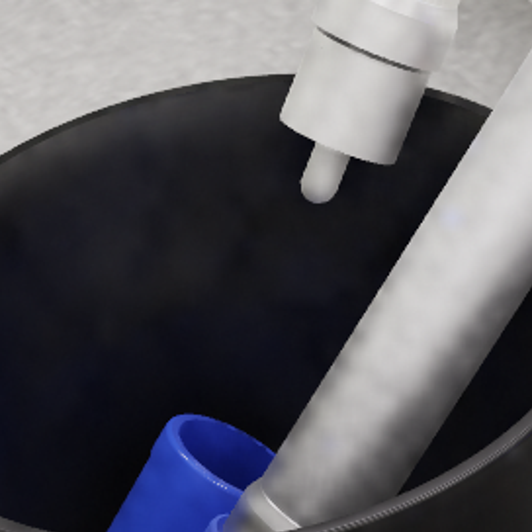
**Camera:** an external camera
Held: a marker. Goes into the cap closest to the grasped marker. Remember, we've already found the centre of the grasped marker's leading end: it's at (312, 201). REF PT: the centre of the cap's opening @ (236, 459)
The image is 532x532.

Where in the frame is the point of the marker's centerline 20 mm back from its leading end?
(379, 34)
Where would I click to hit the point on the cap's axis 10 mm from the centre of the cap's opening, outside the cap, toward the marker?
(278, 389)
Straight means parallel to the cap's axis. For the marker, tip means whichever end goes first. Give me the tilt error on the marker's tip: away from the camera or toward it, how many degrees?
Toward the camera, 7°
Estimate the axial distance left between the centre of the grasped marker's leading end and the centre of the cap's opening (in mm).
31 mm
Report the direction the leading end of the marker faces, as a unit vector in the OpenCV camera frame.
[-0.37, 0.89, 0.28]
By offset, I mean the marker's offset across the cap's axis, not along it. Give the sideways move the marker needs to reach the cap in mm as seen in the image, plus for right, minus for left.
+8 mm
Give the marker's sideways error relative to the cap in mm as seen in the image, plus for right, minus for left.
-8 mm
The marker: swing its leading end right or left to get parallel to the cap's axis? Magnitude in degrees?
left, 9°
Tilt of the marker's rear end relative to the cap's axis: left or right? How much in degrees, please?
left, 9°
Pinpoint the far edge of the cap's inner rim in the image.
(248, 438)
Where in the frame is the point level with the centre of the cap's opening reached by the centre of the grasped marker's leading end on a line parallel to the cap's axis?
(177, 427)
